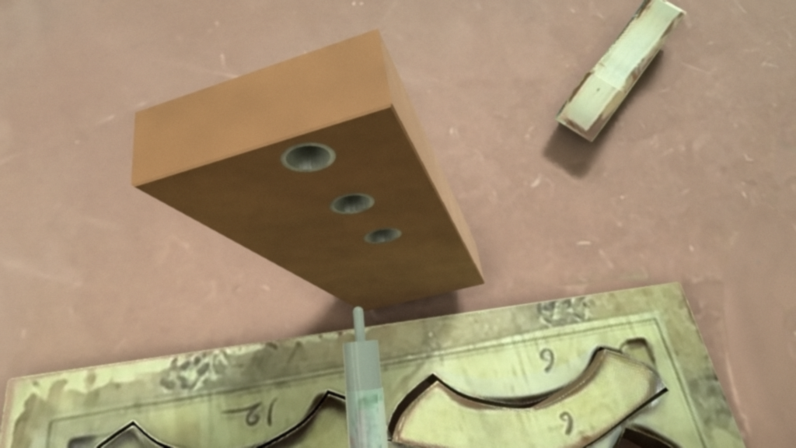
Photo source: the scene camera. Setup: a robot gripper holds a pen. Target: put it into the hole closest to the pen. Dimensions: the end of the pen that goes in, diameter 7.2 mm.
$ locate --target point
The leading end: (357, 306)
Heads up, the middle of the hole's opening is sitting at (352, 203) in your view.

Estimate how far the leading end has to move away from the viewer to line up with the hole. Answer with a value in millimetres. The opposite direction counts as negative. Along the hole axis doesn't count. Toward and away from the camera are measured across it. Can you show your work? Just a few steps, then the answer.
Leading end at (357, 306), hole at (352, 203)
Gap along the axis ≈ 22.7 mm
Pushed straight in, it lands at (345, 209)
Its miss has a component of 4.2 px away from the viewer
Scale that way ≈ 1.95 px/mm
Offset = 4.2 / 1.95 = 2.2 mm
Answer: -2.2
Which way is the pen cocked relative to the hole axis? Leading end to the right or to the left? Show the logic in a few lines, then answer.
Leading end at (357, 306)
20 mm back along its center line: (365, 407)
If it were straight, that would be at (370, 407)
The difference has a component of 5.7 px to the left
At about 5.14 px/mm, that's 5.7 / 5.14 = 1.1 mm
Its rear end leans asin(1.1 / 20) = 3° that way, so its leading end points to the right
Answer: right
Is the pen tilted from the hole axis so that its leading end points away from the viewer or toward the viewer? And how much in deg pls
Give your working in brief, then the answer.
If it were straight, the pen would be seen about 75° from end-on
It's seen about 84° from end-on
Its rear end leans 84 - 75 = 9° away from the viewer, so its leading end points toward the viewer
Answer: toward, 9°
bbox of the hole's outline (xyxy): [333, 195, 370, 211]
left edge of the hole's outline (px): (333, 206)
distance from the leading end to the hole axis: 2.7 mm
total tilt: 9°
